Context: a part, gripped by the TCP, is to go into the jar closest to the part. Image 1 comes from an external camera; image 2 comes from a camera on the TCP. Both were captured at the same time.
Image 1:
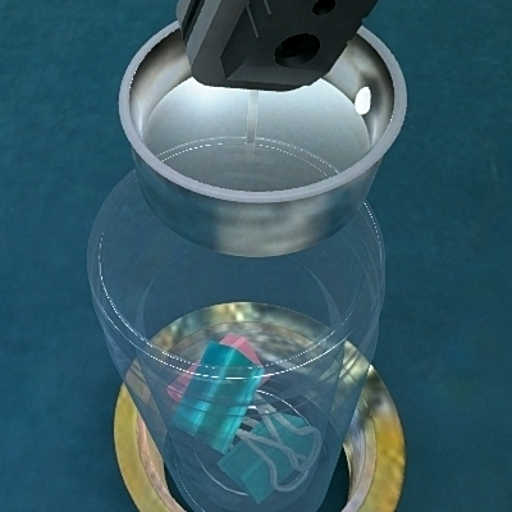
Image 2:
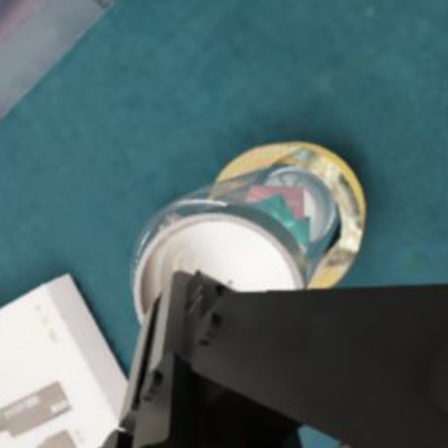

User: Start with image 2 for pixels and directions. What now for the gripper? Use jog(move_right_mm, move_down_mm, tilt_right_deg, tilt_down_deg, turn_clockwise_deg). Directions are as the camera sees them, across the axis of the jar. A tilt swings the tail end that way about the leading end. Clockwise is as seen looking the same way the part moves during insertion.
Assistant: jog(-14.2, 6.3, -3, -2, 0)
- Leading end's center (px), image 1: [248, 160]
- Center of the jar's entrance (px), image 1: [225, 243]
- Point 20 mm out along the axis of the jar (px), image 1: [220, 191]
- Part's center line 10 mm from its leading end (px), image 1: [251, 129]
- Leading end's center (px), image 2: [235, 275]
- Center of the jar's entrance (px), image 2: [206, 281]
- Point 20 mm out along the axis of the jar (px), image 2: [183, 300]
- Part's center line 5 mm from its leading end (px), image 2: [231, 280]
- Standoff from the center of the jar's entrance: 10.0 mm
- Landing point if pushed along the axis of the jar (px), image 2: [244, 266]
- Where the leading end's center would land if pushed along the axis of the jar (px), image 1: [249, 187]

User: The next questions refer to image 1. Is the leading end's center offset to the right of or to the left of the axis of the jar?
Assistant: Right
